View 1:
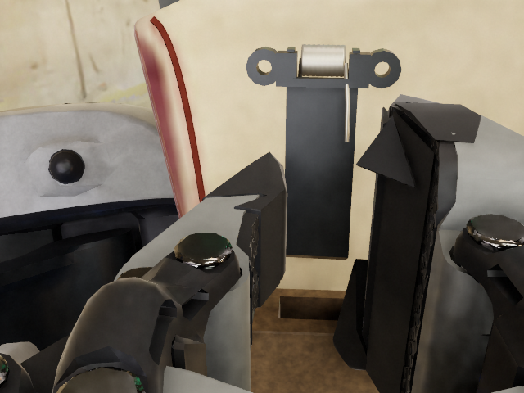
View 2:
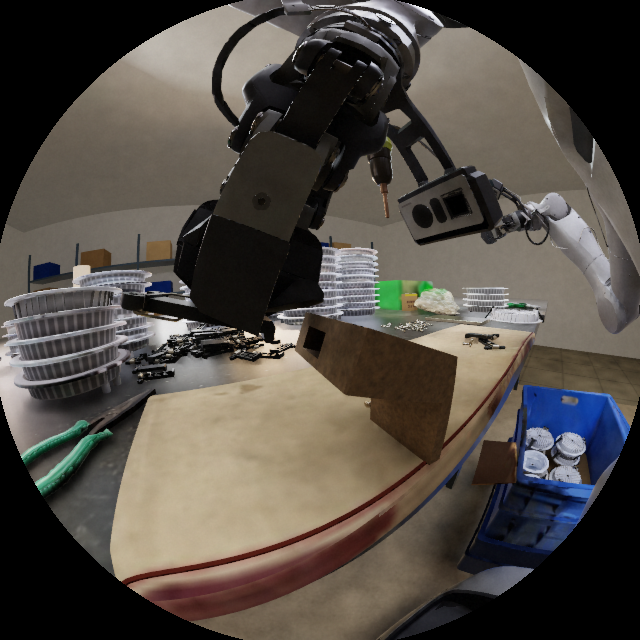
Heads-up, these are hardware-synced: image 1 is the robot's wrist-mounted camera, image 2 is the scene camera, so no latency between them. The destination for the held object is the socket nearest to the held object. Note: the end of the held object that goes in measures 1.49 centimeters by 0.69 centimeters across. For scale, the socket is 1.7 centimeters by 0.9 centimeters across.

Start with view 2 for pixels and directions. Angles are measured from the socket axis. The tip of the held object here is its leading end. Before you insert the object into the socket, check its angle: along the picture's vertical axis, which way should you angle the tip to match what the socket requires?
Down
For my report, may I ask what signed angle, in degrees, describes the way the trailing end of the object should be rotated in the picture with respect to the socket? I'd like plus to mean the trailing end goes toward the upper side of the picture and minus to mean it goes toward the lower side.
+5°
